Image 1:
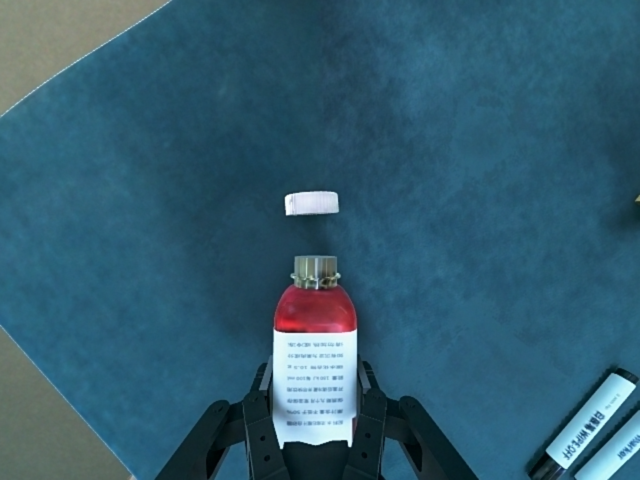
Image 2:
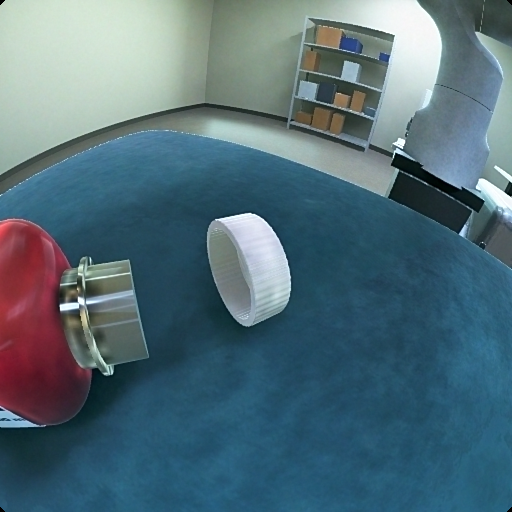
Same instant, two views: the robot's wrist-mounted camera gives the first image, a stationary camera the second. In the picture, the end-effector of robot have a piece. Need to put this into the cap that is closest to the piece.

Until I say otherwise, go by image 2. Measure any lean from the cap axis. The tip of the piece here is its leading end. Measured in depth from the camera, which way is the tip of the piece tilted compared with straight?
Away from the camera
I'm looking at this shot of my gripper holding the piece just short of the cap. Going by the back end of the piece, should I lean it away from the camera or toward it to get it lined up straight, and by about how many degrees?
Away from the camera, 3°
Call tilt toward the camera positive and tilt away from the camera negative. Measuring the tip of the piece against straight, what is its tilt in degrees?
-3°
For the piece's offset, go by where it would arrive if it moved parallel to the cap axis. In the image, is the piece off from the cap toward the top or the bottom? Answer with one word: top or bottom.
bottom
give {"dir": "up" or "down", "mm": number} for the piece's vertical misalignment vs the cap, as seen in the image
{"dir": "down", "mm": 1.6}
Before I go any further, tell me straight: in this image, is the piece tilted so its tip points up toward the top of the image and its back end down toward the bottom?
No
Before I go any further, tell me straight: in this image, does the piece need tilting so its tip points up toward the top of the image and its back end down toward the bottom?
Yes
